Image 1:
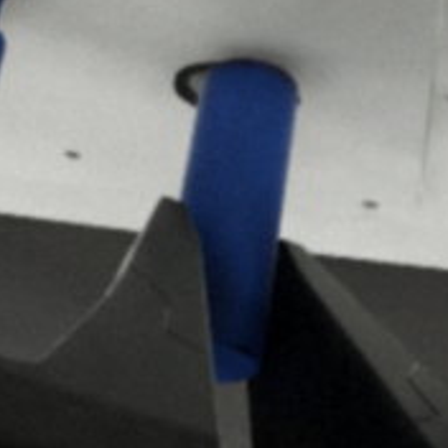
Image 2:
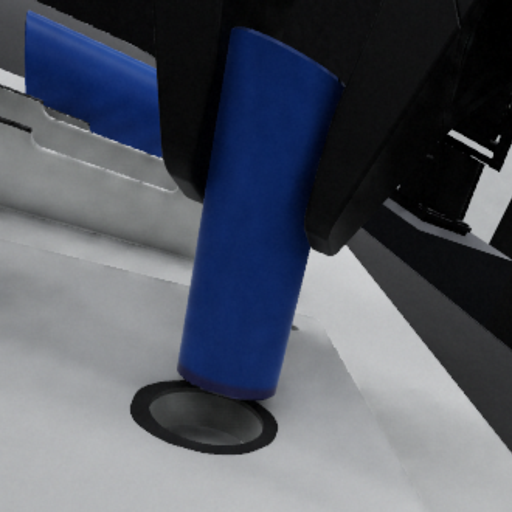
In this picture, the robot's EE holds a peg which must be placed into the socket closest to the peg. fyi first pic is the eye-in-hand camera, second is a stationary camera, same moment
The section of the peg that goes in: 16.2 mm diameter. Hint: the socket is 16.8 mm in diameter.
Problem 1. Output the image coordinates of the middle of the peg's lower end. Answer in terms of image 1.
(250, 85)
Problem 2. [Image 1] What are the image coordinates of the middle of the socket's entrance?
(236, 92)
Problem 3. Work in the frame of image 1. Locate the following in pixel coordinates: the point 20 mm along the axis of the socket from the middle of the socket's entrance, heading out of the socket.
(216, 199)
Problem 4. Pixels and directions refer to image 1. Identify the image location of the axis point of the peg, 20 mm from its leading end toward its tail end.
(233, 188)
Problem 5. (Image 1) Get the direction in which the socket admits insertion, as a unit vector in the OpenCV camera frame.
[0.17, -0.90, 0.40]
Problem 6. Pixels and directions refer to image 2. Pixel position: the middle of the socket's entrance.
(209, 415)
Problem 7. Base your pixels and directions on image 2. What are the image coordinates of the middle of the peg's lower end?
(227, 382)
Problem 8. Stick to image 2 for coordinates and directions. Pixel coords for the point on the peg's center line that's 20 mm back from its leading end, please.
(250, 269)
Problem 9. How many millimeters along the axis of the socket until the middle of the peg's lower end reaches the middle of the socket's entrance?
2.3 mm
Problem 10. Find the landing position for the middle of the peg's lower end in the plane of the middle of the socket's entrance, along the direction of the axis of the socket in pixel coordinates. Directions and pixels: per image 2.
(225, 393)
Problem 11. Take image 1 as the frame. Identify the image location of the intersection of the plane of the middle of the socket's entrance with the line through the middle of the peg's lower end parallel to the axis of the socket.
(252, 73)
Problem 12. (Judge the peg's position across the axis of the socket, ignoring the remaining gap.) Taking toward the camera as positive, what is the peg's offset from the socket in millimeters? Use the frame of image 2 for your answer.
-8.4 mm
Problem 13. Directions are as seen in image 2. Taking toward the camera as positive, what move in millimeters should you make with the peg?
8.4 mm
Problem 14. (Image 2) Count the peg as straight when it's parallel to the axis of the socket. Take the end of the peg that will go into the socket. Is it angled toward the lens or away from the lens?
Toward the lens
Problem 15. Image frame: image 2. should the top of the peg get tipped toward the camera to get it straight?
yes
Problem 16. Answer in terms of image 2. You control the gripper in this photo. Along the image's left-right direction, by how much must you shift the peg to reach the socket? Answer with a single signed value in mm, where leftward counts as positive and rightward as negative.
+1.8 mm
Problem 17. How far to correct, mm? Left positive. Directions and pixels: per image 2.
1.8 mm
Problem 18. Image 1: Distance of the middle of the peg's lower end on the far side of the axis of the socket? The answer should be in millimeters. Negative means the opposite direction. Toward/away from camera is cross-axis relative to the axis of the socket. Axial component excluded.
-8.3
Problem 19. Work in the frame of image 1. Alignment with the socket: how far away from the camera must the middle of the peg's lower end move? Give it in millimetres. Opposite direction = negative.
8.3
